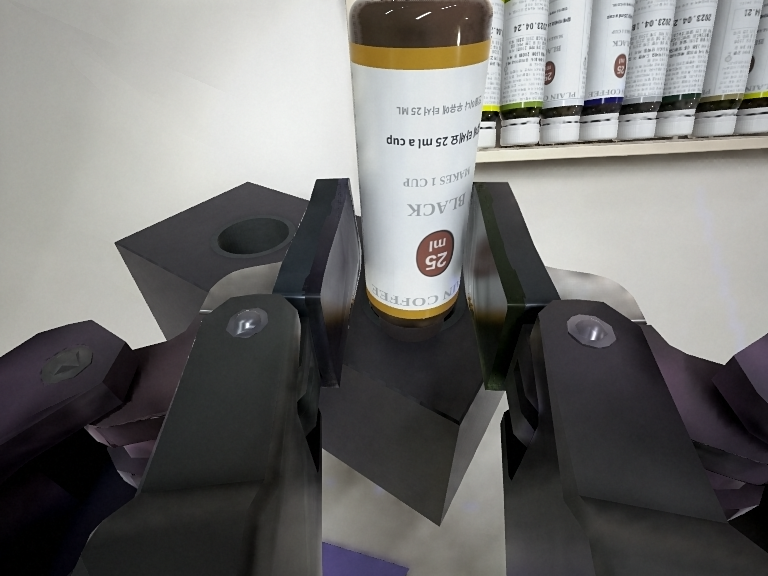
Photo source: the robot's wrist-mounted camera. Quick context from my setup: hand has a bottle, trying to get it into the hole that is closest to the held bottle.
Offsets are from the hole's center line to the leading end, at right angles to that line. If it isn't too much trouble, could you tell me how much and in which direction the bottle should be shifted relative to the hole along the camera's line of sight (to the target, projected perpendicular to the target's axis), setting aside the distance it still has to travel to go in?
11.9 mm away from the camera

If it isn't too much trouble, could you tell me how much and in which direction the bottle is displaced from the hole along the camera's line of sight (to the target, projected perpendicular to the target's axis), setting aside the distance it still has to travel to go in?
11.9 mm toward the camera

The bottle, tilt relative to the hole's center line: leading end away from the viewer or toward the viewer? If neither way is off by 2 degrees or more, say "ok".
ok
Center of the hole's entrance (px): (413, 297)
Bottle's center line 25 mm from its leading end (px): (413, 242)
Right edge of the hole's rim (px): (457, 299)
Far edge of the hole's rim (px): (414, 271)
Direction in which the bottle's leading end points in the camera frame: [0.03, 0.77, 0.64]
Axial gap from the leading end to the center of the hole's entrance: 2.7 mm
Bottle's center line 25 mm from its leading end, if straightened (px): (414, 241)
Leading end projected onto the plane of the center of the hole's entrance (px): (410, 324)
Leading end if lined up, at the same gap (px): (413, 291)
